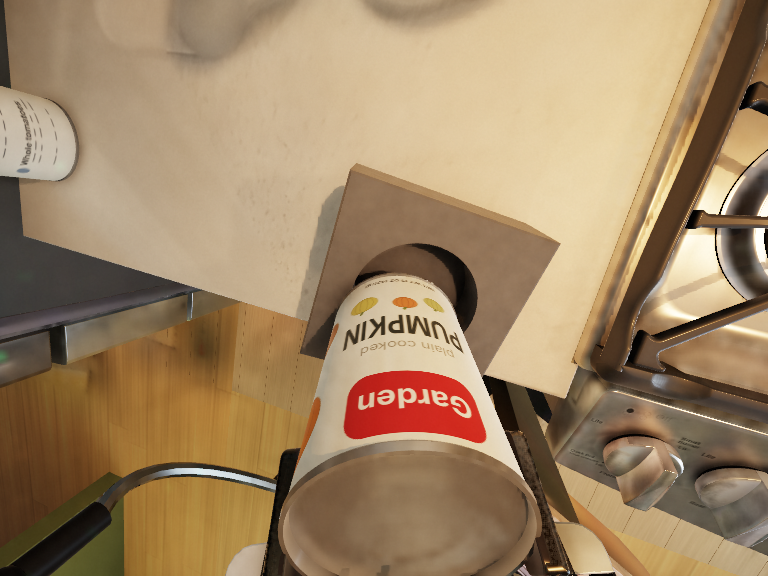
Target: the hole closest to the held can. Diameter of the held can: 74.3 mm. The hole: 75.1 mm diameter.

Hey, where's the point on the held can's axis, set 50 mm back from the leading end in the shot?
(399, 386)

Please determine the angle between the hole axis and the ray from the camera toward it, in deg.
28°

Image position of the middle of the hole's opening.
(413, 304)

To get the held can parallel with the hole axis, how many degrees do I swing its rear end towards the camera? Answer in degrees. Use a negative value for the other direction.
0

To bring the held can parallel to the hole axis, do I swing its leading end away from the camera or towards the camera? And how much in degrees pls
0°

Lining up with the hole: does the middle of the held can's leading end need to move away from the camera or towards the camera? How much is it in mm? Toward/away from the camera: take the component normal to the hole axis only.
Towards, 13.8 mm

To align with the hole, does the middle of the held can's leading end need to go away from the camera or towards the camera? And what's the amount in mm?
Towards, 13.8 mm

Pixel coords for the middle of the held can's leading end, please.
(395, 329)

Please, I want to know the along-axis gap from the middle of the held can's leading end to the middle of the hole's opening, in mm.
2.9 mm

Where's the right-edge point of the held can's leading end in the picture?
(456, 321)

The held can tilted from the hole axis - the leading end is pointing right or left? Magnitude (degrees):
0°

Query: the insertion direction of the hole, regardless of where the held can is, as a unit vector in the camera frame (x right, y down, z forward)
[-0.01, -0.42, 0.91]

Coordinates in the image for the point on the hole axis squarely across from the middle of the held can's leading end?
(414, 306)

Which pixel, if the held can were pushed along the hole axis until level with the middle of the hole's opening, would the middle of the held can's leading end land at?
(395, 326)
